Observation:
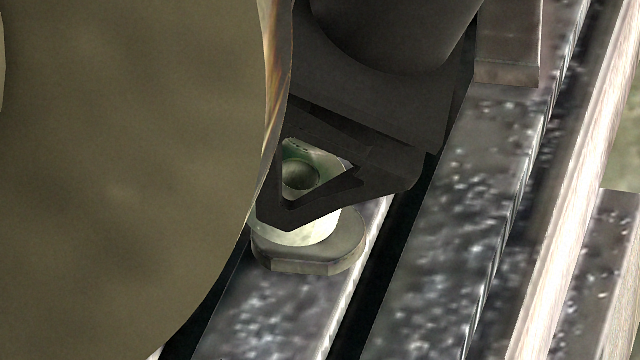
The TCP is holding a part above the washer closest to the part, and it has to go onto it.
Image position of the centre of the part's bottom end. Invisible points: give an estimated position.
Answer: (288, 208)
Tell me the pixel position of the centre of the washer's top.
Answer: (308, 229)
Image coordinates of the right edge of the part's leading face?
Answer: (338, 213)
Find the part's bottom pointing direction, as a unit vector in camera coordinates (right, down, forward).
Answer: [-0.19, 0.67, 0.71]
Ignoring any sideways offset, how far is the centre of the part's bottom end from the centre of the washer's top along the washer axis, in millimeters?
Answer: 8.5 mm
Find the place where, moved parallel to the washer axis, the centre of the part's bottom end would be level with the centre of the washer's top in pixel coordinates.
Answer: (289, 225)
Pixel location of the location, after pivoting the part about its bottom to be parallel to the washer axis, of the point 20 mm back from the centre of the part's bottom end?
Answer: (286, 168)
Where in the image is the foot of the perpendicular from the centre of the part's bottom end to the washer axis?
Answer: (307, 212)
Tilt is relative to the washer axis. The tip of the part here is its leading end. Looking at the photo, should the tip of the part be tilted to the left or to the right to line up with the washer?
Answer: To the right.
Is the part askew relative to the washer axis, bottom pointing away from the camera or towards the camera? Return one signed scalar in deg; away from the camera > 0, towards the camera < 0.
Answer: 10
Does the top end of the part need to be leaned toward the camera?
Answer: No
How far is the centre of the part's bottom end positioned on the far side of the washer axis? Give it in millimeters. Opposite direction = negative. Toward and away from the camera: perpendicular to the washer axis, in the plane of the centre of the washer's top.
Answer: 3.0
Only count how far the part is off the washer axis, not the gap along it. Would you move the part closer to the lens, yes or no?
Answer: Yes
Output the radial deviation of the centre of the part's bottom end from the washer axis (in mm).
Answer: 8.1 mm
